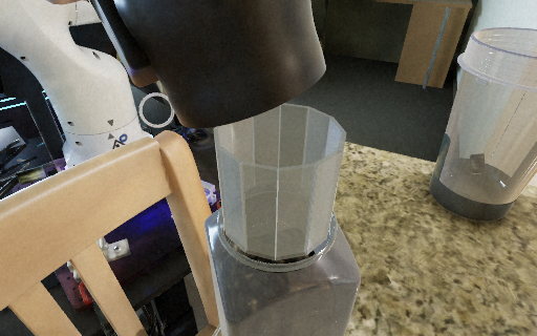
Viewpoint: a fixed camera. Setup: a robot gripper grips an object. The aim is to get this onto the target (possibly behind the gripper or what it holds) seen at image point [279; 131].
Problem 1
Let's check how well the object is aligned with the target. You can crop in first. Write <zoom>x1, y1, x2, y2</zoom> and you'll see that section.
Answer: <zoom>140, 0, 420, 280</zoom>
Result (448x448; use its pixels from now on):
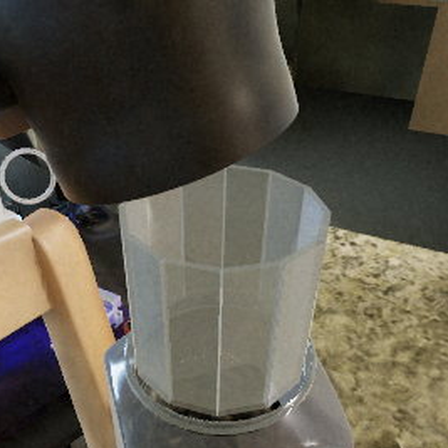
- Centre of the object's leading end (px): [177, 143]
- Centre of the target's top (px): [224, 209]
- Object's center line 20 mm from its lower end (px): [136, 34]
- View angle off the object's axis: 74.9 deg
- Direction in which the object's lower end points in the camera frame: [0.33, 0.81, 0.49]
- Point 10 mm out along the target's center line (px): [225, 160]
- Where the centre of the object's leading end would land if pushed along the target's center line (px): [179, 193]
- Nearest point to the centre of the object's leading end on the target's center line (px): [225, 157]
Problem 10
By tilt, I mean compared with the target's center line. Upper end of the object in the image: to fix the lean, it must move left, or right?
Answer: right
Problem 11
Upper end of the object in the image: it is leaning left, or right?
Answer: left
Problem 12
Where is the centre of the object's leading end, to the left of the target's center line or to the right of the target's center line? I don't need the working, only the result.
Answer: Left
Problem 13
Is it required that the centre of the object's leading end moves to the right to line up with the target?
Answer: Yes
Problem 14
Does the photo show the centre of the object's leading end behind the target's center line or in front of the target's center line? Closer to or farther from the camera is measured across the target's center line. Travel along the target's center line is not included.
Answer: Behind
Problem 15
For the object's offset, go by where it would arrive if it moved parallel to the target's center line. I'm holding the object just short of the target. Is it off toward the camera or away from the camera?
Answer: It's off away from the camera.
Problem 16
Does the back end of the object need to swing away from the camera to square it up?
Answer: No
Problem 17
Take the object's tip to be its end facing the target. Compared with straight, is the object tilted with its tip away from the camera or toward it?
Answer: It's tilted with its tip toward the camera.
